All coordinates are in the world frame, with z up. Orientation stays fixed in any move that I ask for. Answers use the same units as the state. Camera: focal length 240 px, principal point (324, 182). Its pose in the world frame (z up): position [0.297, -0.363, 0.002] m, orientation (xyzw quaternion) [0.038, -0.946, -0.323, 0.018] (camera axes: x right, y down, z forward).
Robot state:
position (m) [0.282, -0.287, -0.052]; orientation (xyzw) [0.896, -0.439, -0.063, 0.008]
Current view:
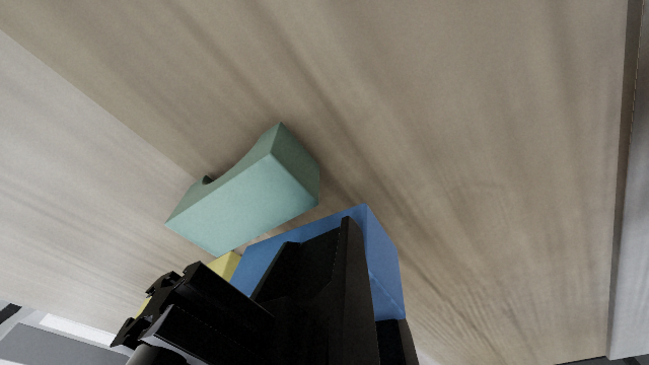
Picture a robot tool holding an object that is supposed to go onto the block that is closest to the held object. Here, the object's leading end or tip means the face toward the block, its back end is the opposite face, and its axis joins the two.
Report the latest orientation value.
[0.896, -0.439, -0.063, 0.008]

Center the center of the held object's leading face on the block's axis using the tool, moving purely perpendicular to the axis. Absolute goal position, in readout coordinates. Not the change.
[0.315, -0.299, -0.052]

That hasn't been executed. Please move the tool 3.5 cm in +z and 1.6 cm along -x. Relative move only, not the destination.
[-0.016, 0.000, 0.035]
